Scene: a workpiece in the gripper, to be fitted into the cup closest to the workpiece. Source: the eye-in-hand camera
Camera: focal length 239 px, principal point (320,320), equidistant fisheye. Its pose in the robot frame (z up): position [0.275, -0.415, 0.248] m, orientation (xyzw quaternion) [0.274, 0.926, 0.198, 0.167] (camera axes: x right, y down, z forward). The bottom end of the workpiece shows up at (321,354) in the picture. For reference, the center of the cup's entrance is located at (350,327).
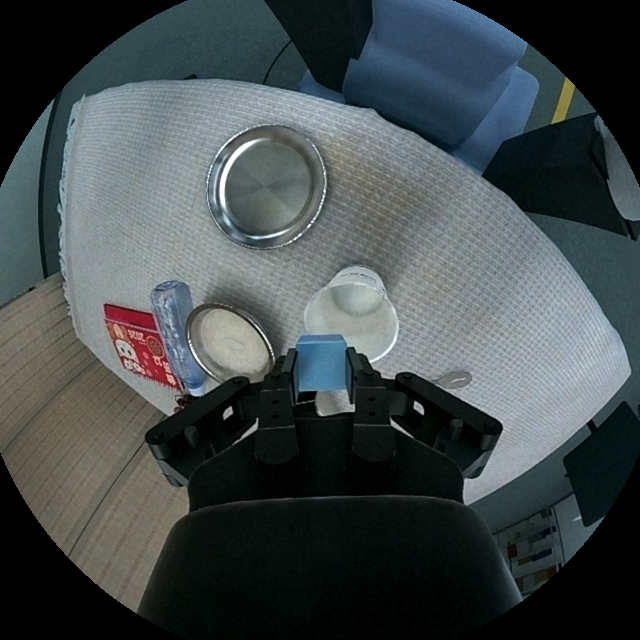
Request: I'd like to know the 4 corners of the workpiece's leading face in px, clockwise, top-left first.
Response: (300,335), (341,333), (342,373), (302,374)

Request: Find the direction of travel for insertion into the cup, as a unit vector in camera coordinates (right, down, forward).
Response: [0.20, -0.46, 0.87]

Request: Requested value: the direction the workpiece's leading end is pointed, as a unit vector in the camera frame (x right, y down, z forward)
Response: [0.00, -0.08, 1.00]

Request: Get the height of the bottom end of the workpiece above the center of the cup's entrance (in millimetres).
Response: 14.1 mm

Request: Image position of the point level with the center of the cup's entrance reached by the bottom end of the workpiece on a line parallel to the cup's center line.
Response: (324,344)

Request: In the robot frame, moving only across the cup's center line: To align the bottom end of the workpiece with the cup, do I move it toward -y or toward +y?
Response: -y

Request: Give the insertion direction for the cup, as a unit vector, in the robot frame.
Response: [0.00, 0.00, -1.00]

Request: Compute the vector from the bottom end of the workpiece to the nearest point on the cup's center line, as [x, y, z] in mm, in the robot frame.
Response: [-27.8, -3.9, 0.0]

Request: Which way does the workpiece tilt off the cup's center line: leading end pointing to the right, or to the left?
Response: Left

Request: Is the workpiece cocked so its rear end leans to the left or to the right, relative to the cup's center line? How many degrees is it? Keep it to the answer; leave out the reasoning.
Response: Right, 6°

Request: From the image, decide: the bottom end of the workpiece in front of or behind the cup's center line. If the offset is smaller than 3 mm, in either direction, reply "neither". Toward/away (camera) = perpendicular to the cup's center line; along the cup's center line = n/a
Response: Behind

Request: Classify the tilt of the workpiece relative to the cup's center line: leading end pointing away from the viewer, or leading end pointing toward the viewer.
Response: Away

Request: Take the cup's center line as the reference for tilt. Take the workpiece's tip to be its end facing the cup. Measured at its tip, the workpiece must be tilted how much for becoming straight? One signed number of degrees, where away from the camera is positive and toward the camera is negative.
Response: -25°
